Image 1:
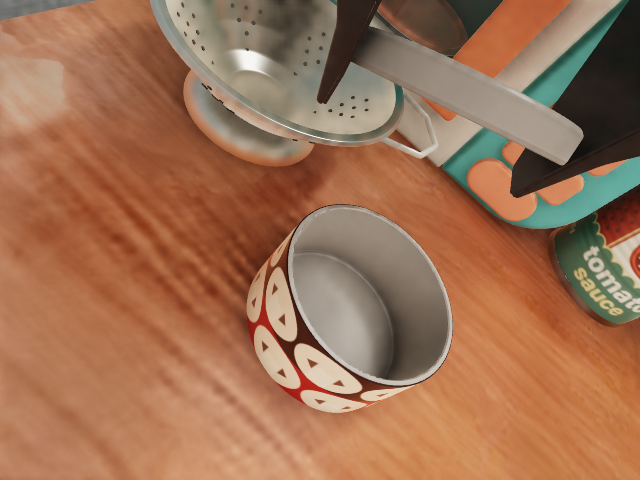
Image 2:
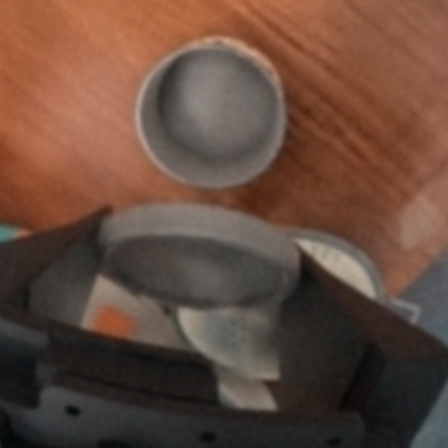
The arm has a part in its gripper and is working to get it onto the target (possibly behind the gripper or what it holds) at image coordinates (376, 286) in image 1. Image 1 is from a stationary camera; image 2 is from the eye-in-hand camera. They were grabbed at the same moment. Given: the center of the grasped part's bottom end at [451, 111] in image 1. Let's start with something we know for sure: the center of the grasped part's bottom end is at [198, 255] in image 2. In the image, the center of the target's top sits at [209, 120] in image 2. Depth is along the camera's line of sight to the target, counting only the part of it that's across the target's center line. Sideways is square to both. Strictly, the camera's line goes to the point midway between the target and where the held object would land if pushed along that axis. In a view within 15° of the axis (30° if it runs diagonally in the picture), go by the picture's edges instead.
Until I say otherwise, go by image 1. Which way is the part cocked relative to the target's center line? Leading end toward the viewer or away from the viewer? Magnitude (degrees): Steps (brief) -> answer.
If it were straight, the part would be seen about 67° from end-on
It's seen about 90° from end-on
Its tail end leans 90 - 67 = 23° away from the viewer, so its leading end points toward the viewer
Answer: 23° toward

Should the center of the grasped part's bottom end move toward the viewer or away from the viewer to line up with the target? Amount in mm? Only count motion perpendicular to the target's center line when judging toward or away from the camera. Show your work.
Image 1: leading end at [451, 111], target at [376, 286]
Image 2: leading end at [198, 255], target at [209, 120]
Let g be the gap along the axis, d the offset away from image 1's camera, and s the offset downward in image 1
s ≈ -24.2 mm
In image 1 it looks 47.1 mm out along the axis: 0.72 g + 0.69 d + 0.08 s = 47.1
In image 2 it looks 42.5 mm out along the axis: 0.31 g + 0.9 d - 0.3 s = 42.5
Solving: g = 45.7 mm, d = 23.4 mm
Answer: 23.4 mm toward
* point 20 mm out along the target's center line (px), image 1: [417, 255]
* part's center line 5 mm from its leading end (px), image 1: [460, 94]
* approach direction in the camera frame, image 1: [-0.49, 0.51, 0.71]
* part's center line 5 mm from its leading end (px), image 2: [196, 269]
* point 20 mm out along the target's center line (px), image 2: [202, 136]
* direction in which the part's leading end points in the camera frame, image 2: [0.11, -0.72, 0.69]
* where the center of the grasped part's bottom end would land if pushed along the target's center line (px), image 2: [214, 194]
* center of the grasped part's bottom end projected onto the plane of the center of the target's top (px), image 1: [362, 201]

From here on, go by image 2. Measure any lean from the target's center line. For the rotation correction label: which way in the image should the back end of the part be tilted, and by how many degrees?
Left, 8°

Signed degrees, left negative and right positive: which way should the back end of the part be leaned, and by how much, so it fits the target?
-8°

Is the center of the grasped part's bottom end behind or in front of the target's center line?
behind

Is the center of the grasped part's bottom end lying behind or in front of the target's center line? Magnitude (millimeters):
31.5 mm behind
